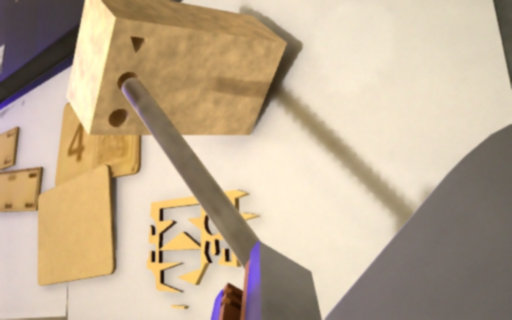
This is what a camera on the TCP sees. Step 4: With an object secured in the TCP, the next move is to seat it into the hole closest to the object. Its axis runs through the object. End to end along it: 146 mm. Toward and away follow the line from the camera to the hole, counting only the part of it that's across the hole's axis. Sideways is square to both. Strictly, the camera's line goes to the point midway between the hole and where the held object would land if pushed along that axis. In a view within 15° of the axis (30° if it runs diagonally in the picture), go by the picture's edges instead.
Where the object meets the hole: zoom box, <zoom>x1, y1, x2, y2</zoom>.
<zoom>60, 0, 190, 130</zoom>
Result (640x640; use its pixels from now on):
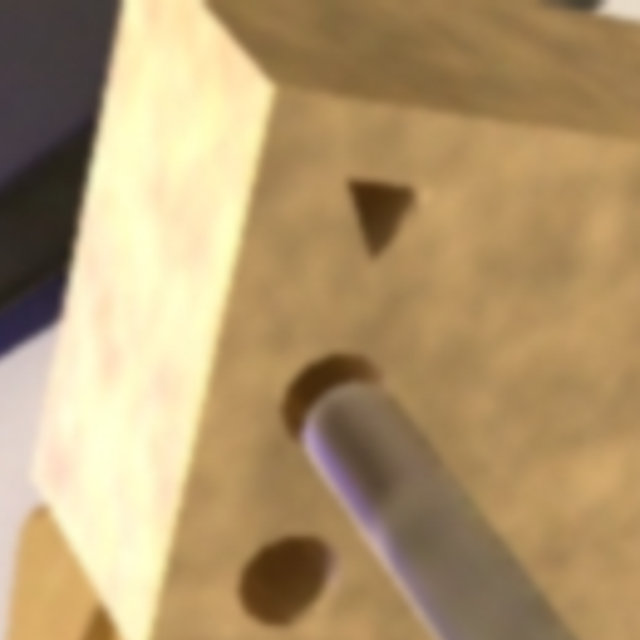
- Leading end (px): (353, 426)
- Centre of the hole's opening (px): (336, 403)
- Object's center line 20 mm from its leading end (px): (455, 568)
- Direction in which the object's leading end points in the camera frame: [-0.51, -0.60, 0.62]
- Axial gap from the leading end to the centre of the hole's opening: 11.9 mm
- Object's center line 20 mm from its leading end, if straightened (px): (456, 564)
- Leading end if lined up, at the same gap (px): (391, 476)
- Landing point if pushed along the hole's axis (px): (298, 353)

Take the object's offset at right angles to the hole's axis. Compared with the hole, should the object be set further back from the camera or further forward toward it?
Further back

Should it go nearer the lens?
No

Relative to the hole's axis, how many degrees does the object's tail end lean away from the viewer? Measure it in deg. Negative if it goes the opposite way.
1
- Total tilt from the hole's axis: 1°
